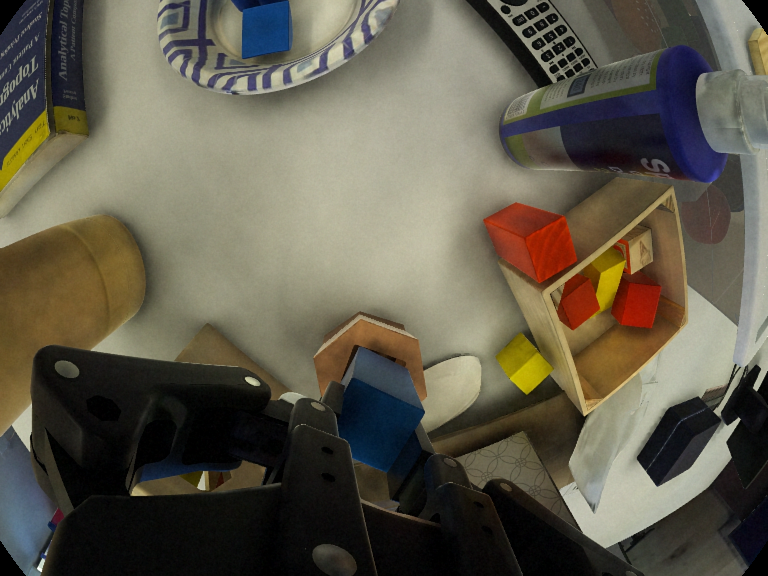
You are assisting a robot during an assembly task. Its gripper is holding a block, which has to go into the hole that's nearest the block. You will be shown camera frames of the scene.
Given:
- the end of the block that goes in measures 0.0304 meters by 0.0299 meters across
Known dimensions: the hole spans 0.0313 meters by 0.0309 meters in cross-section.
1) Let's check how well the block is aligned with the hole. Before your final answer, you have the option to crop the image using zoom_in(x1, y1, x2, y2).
zoom_in(300, 310, 440, 450)
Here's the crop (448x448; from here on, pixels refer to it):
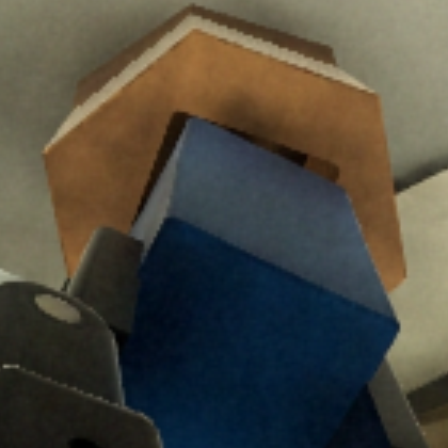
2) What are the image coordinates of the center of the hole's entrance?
(228, 221)
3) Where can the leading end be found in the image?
(231, 227)
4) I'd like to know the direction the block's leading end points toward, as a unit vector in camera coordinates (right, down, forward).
[-0.03, 0.00, 1.00]
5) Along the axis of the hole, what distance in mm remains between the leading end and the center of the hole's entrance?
Unclear when looking along the axis: roughly 0 to 5 mm. A look from the side would settle it.
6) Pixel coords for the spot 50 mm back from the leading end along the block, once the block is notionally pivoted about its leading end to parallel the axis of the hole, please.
(251, 330)
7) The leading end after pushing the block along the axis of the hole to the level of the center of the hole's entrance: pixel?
(230, 223)
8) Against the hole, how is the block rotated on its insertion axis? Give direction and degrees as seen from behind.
Clockwise 7°
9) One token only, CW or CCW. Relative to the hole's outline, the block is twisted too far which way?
CW
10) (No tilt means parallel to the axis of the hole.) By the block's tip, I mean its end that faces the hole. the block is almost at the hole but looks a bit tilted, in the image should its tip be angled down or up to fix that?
its tip should be angled down.
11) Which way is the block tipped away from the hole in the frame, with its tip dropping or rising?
rising
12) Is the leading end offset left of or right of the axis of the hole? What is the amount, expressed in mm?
right, 0.3 mm
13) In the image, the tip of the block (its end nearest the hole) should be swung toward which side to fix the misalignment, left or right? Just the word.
left
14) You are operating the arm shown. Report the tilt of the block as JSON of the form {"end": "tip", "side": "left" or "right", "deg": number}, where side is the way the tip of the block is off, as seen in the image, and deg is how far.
{"end": "tip", "side": "right", "deg": 3}
